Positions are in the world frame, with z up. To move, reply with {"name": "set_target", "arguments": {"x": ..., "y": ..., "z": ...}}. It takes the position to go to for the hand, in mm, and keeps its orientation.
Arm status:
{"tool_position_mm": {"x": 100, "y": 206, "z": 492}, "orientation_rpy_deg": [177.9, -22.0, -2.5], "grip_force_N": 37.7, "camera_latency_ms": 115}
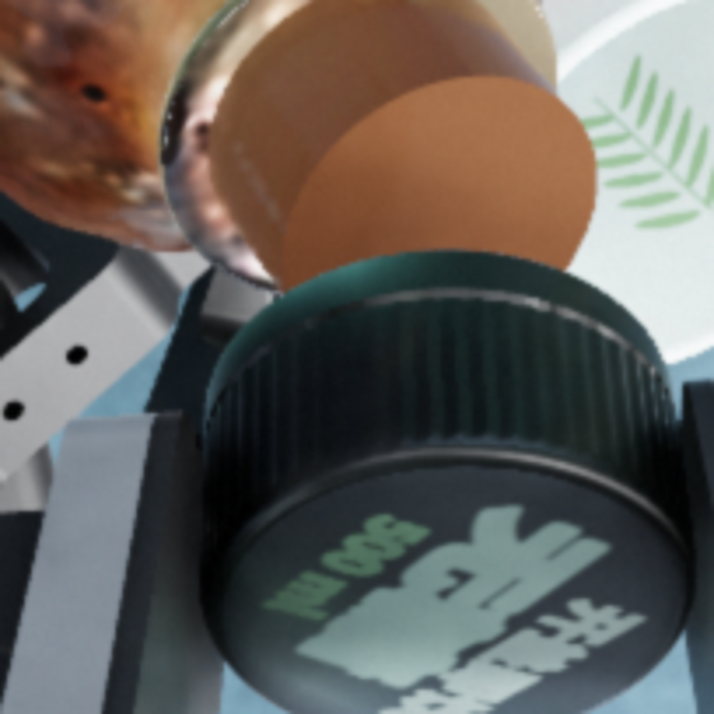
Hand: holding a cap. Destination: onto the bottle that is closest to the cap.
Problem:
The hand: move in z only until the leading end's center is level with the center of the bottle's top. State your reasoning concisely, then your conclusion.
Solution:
Now at {"x": 100, "y": 206, "z": 492}
Move by {"x": 0, "y": 0, "z": -16}
x: 100 + 0 = 100
y: 206 + 0 = 206
z: 492 - 16 = 476
Answer: {"name": "set_target", "arguments": {"x": 100, "y": 206, "z": 476}}
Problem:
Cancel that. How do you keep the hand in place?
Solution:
{"name": "set_target", "arguments": {"x": 100, "y": 206, "z": 492}}
